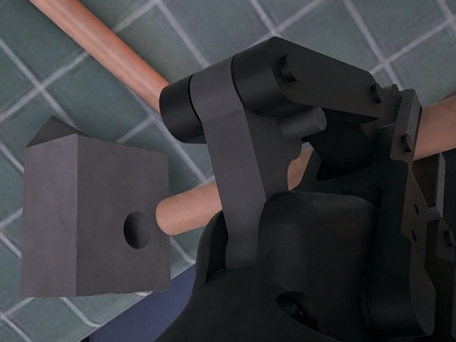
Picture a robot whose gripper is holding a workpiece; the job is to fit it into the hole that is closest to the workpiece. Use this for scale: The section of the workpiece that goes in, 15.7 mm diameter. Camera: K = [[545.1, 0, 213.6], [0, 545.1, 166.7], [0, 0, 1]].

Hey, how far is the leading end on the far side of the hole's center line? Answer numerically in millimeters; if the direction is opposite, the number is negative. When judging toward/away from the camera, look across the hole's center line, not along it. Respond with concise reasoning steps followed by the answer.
Leading end at (164, 218), hole at (137, 230)
Gap along the axis ≈ 17.1 mm
Pushed straight in, it lands at (136, 222)
Its miss has a component of 0.7 px towards the camera
Scale that way ≈ 1.63 px/mm
Offset = 0.7 / 1.63 = 0.4 mm
Final answer: -0.4

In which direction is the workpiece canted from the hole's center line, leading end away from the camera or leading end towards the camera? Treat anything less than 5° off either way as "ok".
Towards

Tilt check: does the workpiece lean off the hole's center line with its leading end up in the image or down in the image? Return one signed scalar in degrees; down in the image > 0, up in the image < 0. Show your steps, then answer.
Leading end at (164, 218)
50 mm back along its center line: (265, 184)
If it were straight, that would be at (262, 206)
The difference has a component of 21.5 px up in the image
At about 2.66 px/mm, that's 21.5 / 2.66 = 8.1 mm
Its tail end leans asin(8.1 / 50) = 9° that way, so its leading end points down in the image
Final answer: 9

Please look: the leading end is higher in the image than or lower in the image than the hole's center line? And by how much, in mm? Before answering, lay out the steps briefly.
Leading end at (164, 218), hole at (137, 230)
Gap along the axis ≈ 17.1 mm
Pushed straight in, it lands at (136, 222)
Its miss has a component of 7.8 px up in the image
Scale that way ≈ 2.25 px/mm
Offset = 7.8 / 2.25 = 3.5 mm
Final answer: 3.5 mm higher
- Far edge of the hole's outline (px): (150, 228)
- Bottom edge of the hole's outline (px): (139, 249)
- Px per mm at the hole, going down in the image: 2.3
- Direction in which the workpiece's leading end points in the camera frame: [-0.82, 0.31, 0.48]
